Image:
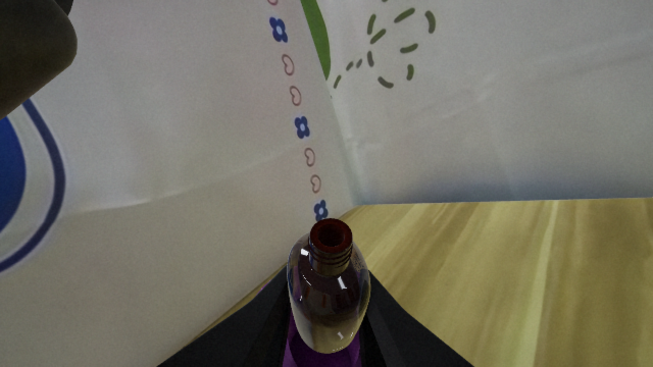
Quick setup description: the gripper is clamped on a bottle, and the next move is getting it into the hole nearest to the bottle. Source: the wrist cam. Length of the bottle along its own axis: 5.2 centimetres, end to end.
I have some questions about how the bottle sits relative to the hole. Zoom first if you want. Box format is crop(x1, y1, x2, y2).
crop(190, 147, 410, 367)
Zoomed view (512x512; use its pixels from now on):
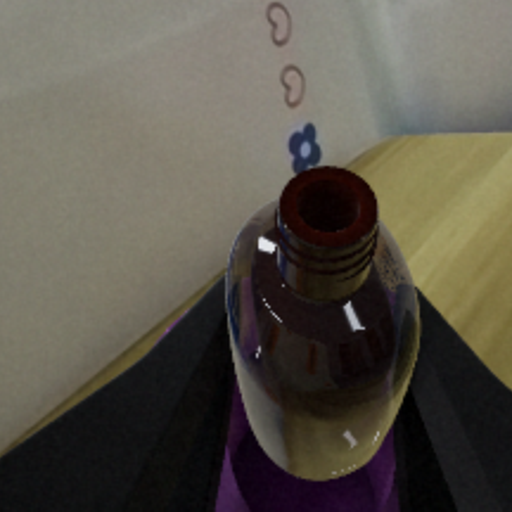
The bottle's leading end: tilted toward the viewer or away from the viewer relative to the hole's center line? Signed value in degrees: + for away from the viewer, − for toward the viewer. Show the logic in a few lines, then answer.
If it were straight, the bottle would be seen about 27° from end-on
It's seen about 22° from end-on
Its tail end leans 27 - 22 = 5° toward the viewer, so its leading end points away from the viewer
Final answer: 5
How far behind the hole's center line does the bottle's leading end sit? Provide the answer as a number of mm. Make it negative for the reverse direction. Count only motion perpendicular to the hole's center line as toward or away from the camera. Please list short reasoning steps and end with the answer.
Leading end at (313,381), hole at (308,427)
Gap along the axis ≈ 8.3 mm
Pushed straight in, it lands at (310,403)
Its miss has a component of 23.7 px away from the viewer
Scale that way ≈ 5.62 px/mm
Offset = 23.7 / 5.62 = 4.2 mm
Final answer: 4.2
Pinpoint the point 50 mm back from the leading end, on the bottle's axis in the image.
(327,215)
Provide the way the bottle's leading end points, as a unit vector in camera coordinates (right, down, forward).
[-0.04, 0.72, 0.69]
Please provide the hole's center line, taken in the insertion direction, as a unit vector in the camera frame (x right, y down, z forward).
[-0.06, 0.78, 0.62]
